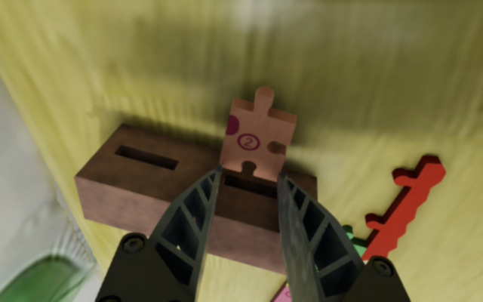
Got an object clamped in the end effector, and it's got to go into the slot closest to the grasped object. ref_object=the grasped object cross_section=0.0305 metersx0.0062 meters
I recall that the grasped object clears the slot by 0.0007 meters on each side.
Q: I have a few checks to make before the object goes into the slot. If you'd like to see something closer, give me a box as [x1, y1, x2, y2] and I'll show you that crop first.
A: [160, 60, 330, 230]
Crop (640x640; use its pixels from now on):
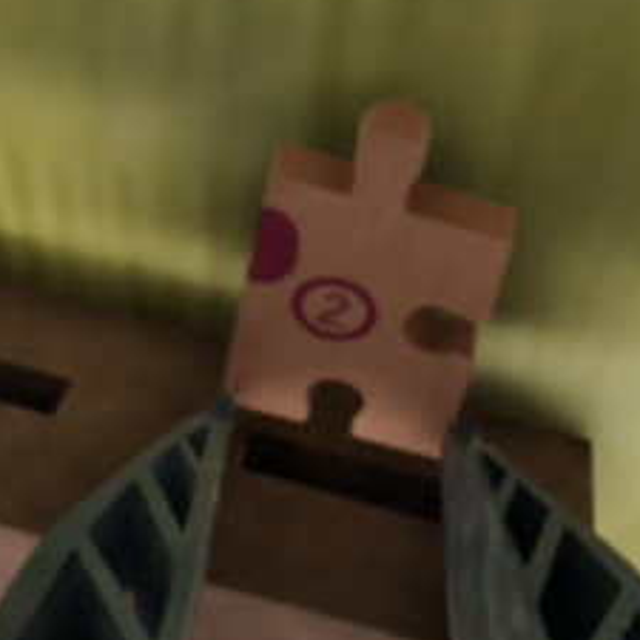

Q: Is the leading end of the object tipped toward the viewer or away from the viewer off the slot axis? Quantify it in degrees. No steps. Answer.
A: away, 6°

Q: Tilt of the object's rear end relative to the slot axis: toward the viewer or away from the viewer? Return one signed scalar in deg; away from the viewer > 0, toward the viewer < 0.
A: -6

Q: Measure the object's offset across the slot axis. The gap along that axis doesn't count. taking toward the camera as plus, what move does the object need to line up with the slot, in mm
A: +2.1 mm

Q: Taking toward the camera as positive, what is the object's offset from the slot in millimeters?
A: -2.1 mm

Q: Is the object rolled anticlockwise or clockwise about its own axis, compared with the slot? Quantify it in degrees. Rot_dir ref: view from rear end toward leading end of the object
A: anticlockwise, 1°

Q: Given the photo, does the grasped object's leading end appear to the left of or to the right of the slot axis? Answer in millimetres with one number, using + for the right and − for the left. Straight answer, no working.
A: -5.4

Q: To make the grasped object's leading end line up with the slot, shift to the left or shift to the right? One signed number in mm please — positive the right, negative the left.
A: 5.4

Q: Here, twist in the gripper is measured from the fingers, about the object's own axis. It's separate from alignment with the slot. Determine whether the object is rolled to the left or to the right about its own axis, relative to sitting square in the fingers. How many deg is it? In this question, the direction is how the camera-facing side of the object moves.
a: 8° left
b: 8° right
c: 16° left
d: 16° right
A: a

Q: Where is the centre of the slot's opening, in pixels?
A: (354, 478)

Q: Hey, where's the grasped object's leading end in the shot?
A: (334, 413)

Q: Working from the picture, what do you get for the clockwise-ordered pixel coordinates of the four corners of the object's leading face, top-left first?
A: (229, 367), (446, 425), (442, 460), (219, 400)

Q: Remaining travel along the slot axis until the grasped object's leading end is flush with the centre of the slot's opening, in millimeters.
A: 8.6 mm

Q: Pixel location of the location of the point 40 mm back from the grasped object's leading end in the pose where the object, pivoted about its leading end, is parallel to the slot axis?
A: (412, 163)

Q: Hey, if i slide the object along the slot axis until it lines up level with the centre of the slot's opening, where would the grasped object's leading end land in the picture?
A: (321, 455)

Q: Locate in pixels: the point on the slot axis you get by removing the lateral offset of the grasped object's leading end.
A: (369, 436)
